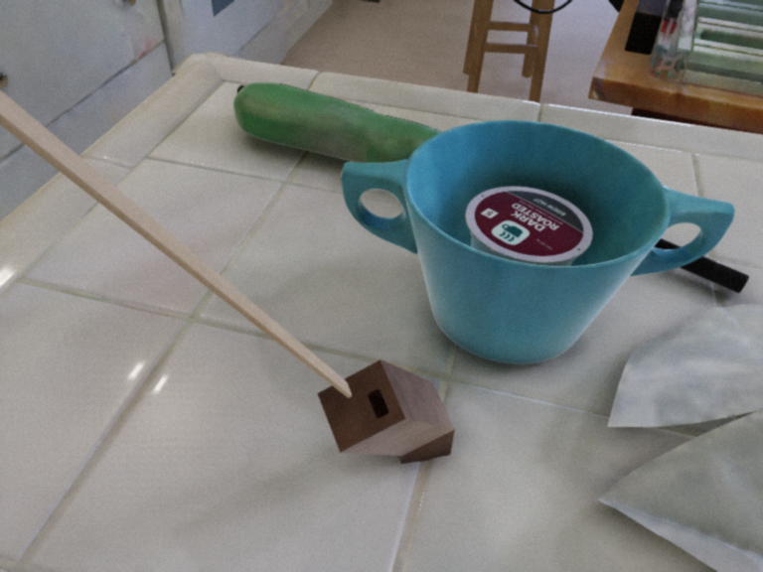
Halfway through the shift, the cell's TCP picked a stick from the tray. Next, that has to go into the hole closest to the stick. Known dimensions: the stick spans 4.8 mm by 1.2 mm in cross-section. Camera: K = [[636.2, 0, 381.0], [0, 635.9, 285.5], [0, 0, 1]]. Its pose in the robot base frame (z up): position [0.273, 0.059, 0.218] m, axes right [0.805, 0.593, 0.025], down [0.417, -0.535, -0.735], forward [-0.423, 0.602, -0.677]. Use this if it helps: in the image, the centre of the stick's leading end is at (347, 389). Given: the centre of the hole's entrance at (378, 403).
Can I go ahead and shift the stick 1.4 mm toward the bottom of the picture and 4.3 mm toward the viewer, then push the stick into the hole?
No. Tilt the stick's tail end 10° toward the bottom of the picture, pivoting on its leading end. Then make that move, and push it straight in.

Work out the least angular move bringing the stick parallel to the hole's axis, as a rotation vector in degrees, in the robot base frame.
[10, 3, 2]

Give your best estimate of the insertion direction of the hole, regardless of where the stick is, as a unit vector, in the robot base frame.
[0.00, 0.61, -0.79]

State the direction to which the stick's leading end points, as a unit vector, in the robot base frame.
[0.07, 0.47, -0.88]

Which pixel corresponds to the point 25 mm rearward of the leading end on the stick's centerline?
(307, 357)

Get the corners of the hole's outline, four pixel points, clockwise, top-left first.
(366, 394), (378, 388), (389, 412), (377, 419)

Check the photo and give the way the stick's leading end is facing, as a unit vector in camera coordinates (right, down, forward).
[0.31, 0.43, 0.85]

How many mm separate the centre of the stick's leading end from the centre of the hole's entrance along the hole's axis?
12.2 mm

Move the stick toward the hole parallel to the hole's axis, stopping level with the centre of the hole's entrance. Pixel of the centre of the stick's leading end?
(365, 394)

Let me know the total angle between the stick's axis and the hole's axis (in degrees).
11

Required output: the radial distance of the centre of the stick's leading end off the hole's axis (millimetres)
4.5
